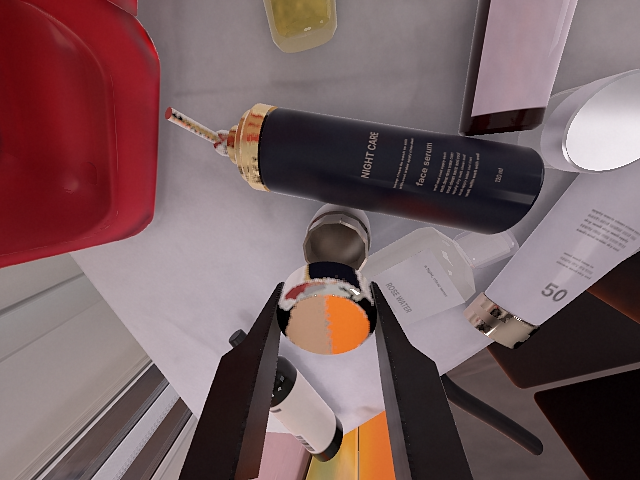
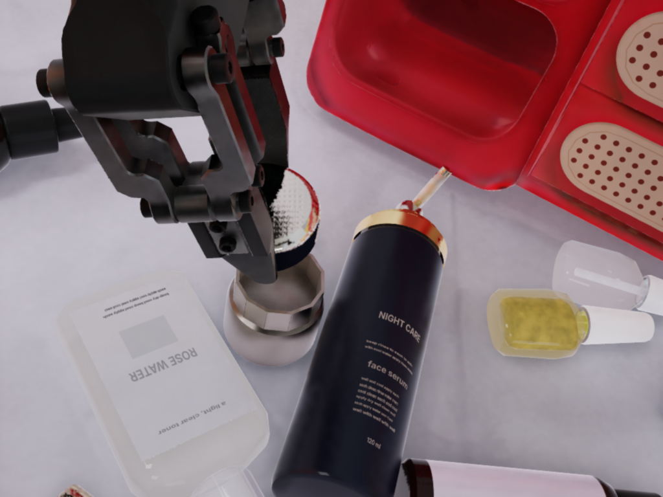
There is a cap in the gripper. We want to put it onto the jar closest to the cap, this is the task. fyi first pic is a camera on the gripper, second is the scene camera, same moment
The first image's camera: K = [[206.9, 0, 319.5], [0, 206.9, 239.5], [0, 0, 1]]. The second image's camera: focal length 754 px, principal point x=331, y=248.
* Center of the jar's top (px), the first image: x=334, y=251
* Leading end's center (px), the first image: x=326, y=299
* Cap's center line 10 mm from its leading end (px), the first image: x=326, y=317
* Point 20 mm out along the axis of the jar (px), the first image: x=330, y=271
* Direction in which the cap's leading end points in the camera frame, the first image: [0.05, -0.47, 0.88]
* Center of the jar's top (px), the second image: x=280, y=276
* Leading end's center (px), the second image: x=263, y=226
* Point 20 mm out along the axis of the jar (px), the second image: x=287, y=244
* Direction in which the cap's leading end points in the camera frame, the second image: [-0.10, 0.55, 0.83]
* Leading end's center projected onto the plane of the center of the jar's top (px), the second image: x=256, y=271
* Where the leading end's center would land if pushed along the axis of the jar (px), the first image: x=333, y=267

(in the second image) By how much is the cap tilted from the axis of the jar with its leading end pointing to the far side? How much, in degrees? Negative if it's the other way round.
7.0

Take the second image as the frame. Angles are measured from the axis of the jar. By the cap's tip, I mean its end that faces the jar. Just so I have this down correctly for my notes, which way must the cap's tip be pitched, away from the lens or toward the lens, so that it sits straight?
Toward

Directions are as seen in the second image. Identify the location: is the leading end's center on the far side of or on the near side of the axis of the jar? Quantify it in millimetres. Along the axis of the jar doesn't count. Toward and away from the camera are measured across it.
1 mm to the far side

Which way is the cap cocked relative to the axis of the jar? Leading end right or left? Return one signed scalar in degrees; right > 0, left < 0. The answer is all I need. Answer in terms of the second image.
4.0

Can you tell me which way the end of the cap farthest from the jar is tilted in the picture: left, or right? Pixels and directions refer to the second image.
Left

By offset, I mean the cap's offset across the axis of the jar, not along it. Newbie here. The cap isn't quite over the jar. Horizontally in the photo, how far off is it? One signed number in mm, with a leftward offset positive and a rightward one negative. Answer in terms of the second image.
+10 mm

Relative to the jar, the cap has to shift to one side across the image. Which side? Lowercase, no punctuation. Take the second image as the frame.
right
